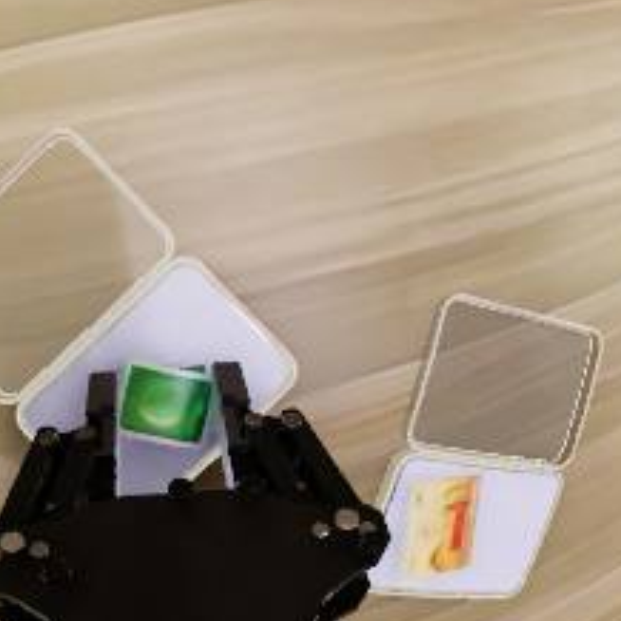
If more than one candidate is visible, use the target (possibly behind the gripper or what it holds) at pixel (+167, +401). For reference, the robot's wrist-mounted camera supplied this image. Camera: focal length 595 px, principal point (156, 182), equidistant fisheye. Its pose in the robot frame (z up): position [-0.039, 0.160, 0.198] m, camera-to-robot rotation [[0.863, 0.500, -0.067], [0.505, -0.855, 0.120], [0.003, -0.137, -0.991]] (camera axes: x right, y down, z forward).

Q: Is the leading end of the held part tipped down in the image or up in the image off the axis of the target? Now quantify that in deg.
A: Hard to tell from this view: probably between 19 degrees up and 13 degrees down. A closer look or another angle would help.

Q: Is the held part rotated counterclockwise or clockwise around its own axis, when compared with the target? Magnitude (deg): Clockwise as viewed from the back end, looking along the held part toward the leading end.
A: clockwise, 19 degrees

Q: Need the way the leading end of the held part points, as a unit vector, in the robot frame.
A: [0.00, -0.02, -1.00]

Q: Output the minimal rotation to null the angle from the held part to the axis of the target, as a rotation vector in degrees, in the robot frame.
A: [1, 0, 0]

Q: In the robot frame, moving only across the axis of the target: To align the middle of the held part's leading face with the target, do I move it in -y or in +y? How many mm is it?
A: +y, 0.4 mm

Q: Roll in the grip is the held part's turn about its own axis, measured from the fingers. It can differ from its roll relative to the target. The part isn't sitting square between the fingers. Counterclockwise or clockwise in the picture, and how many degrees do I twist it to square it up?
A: Counterclockwise, 16°

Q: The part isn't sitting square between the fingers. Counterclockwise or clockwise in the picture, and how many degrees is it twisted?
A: Clockwise, 16°

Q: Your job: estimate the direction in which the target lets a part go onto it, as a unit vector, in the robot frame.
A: [0.00, 0.00, -1.00]

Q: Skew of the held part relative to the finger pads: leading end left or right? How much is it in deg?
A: Hard to tell from this view: probably between 16 degrees left and 71 degrees right. A closer look or another angle would help.
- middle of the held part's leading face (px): (165, 404)
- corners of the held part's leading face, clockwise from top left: (127, 356), (221, 376), (203, 450), (110, 431)
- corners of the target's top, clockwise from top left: (115, 368), (209, 357), (217, 431), (124, 442)
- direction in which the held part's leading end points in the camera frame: [-0.01, 0.16, 0.99]
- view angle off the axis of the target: 13 degrees
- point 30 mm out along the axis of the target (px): (169, 425)

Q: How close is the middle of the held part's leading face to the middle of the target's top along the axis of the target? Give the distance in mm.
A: Can't tell exactly from nearly end-on: about 0 to 20 mm. A look from the side would settle it.
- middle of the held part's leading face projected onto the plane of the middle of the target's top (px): (165, 401)
